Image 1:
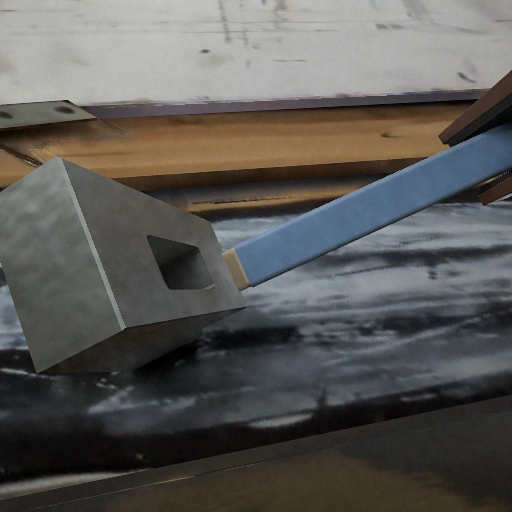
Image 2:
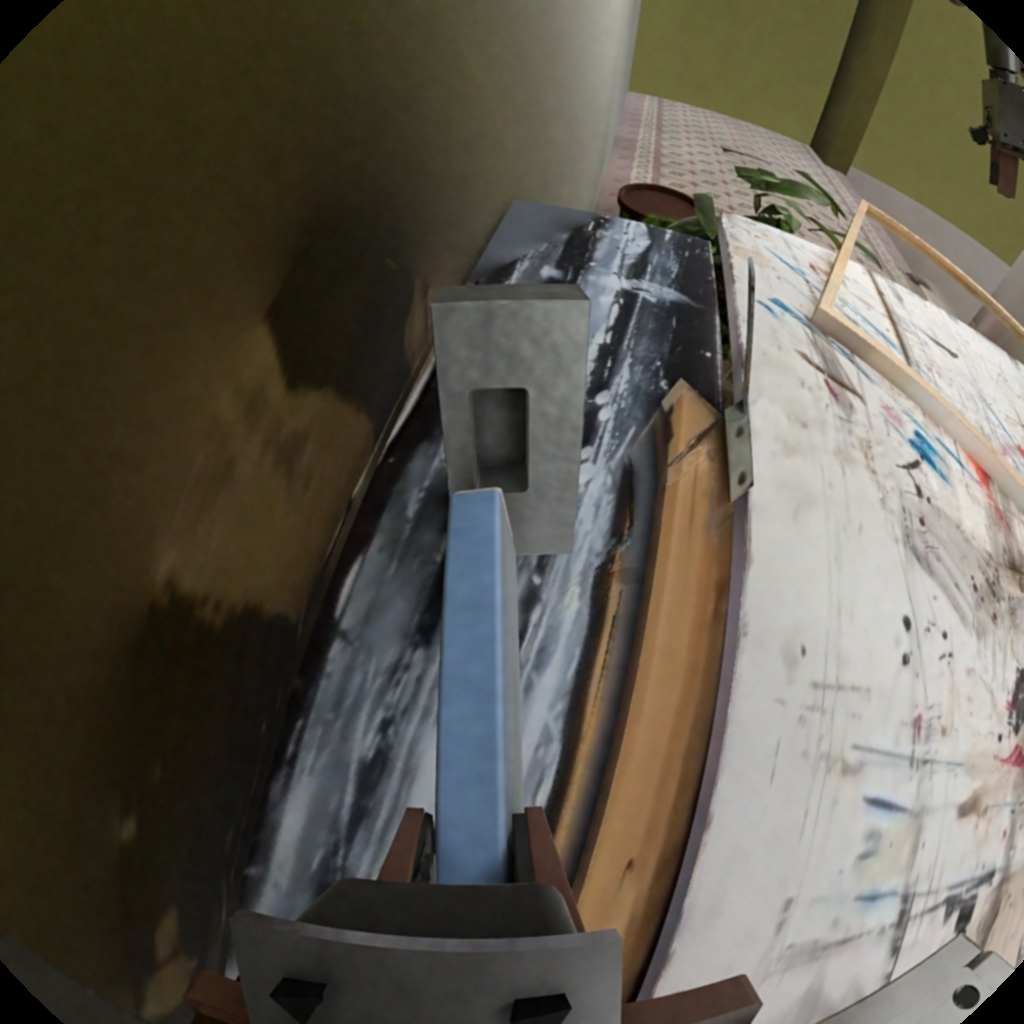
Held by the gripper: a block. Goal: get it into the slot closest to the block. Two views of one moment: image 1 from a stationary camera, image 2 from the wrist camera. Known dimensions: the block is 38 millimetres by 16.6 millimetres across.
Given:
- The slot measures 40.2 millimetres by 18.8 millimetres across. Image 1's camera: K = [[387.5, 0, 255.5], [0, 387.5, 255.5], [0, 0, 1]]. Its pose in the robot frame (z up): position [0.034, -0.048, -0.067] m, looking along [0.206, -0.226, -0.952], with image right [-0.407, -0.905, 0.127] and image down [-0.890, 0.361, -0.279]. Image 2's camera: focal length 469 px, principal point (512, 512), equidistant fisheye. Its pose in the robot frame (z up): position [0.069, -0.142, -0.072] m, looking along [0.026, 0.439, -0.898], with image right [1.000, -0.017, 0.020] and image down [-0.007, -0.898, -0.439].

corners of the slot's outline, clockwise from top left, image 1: (144, 233), (198, 246), (216, 289), (167, 289)
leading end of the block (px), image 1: (232, 273)
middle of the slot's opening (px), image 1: (185, 265)
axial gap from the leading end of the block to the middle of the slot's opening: 7.5 mm
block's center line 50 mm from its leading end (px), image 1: (344, 222)
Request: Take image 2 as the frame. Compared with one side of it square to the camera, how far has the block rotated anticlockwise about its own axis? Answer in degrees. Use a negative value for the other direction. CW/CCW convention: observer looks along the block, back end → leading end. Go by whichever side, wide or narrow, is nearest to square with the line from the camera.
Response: 11
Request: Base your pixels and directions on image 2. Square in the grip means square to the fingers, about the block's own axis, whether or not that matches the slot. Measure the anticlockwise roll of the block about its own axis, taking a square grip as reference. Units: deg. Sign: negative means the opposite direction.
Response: 9
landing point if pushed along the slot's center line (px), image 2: (485, 502)
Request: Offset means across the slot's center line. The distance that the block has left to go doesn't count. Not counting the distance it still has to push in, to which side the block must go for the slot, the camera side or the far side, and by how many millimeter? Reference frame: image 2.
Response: To the camera side, 24.3 mm.
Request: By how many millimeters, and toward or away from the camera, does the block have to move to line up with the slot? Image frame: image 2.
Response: 24.3 mm toward the camera.
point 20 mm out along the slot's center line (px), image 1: (234, 239)
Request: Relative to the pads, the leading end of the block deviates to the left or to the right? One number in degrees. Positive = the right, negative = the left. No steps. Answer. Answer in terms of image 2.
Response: 1
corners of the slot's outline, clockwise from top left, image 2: (468, 389), (529, 387), (528, 492), (475, 493)
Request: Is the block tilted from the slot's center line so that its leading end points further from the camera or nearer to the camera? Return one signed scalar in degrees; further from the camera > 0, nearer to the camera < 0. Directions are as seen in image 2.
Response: -13
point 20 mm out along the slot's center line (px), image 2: (500, 478)
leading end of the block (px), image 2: (485, 515)
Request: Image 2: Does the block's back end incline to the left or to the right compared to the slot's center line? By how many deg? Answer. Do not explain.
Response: right, 1°
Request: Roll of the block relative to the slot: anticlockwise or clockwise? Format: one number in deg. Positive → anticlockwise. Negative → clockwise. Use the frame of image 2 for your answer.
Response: 7
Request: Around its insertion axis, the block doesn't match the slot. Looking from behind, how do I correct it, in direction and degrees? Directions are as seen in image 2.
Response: Clockwise by 7°
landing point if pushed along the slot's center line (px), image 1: (216, 281)
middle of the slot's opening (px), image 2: (500, 443)
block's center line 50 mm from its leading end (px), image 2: (484, 652)
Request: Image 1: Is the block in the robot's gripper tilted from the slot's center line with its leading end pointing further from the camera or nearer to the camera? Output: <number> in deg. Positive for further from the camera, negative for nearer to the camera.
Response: -13
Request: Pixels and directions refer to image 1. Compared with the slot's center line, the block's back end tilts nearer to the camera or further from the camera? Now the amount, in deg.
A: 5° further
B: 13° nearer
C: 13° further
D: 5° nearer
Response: C
